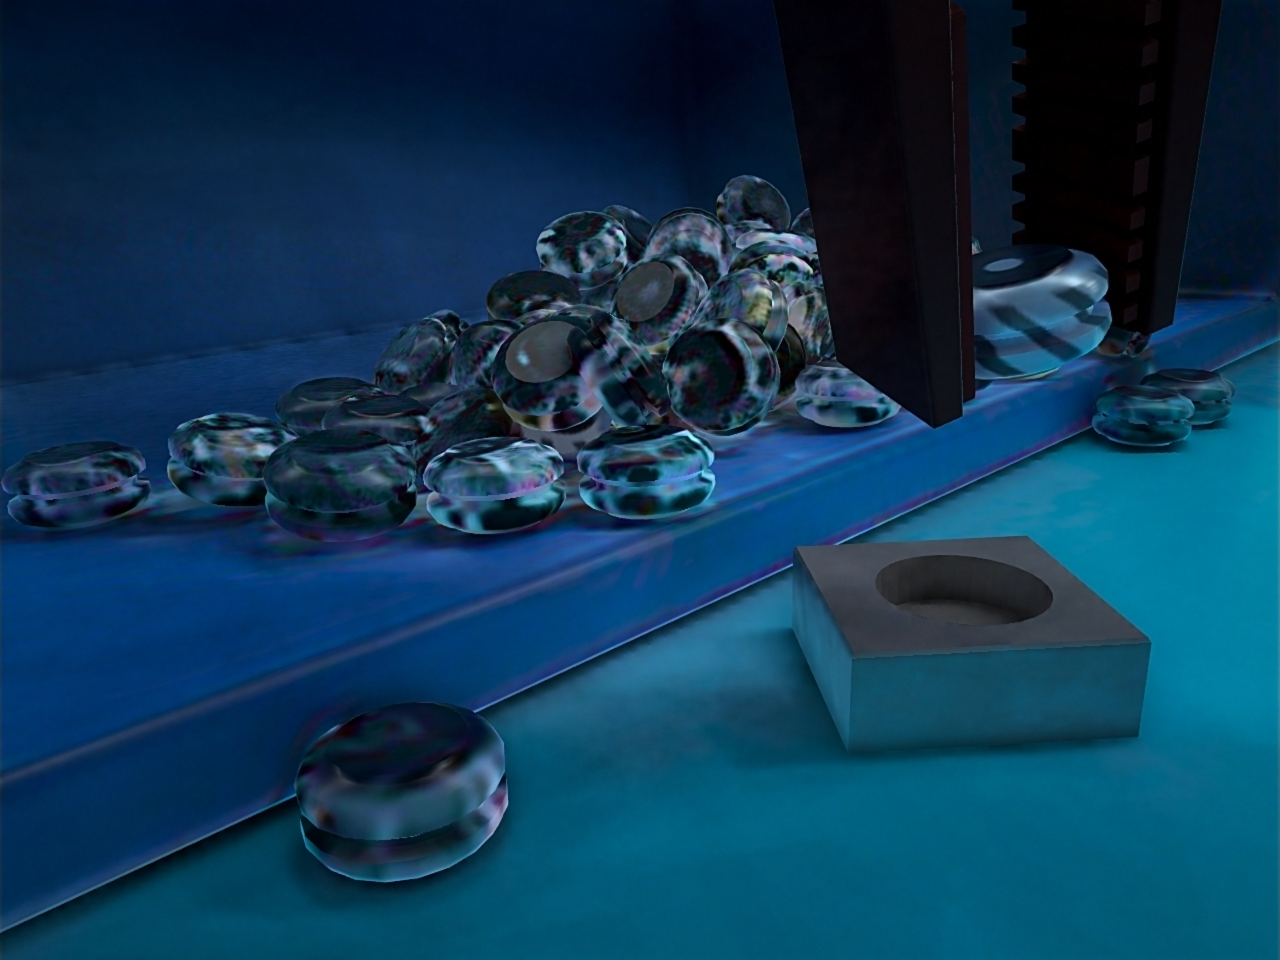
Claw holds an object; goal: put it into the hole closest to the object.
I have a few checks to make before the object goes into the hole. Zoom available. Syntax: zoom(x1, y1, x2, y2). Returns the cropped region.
zoom(730, 110, 1280, 660)
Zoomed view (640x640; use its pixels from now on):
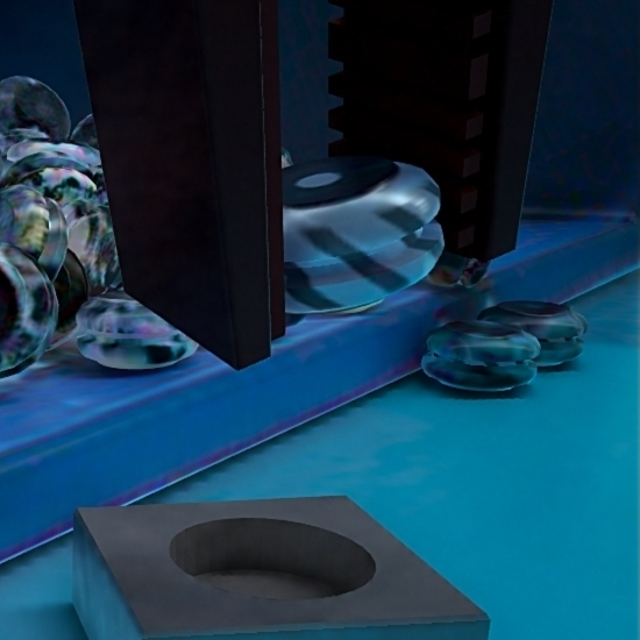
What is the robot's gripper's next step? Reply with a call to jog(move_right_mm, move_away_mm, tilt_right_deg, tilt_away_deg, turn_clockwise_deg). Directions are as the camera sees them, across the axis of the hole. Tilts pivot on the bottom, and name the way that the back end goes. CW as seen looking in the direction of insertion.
jog(-4.2, 0.2, 11, 11, 0)
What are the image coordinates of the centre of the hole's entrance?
(269, 555)
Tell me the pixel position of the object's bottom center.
(331, 286)
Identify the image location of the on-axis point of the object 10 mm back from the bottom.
(320, 197)
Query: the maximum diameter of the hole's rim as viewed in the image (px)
207 px
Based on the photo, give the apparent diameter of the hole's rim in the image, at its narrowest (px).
79 px
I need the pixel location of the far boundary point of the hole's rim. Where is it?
(274, 518)
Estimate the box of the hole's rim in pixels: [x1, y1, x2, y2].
[169, 517, 376, 599]
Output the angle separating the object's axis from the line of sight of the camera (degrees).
68°
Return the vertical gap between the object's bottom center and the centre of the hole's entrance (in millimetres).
32.3 mm
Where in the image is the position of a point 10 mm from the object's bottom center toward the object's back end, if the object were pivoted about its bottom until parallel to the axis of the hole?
(339, 192)
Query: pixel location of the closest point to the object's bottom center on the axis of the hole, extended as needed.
(290, 284)
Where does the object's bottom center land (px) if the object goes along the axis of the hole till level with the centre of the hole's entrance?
(307, 560)
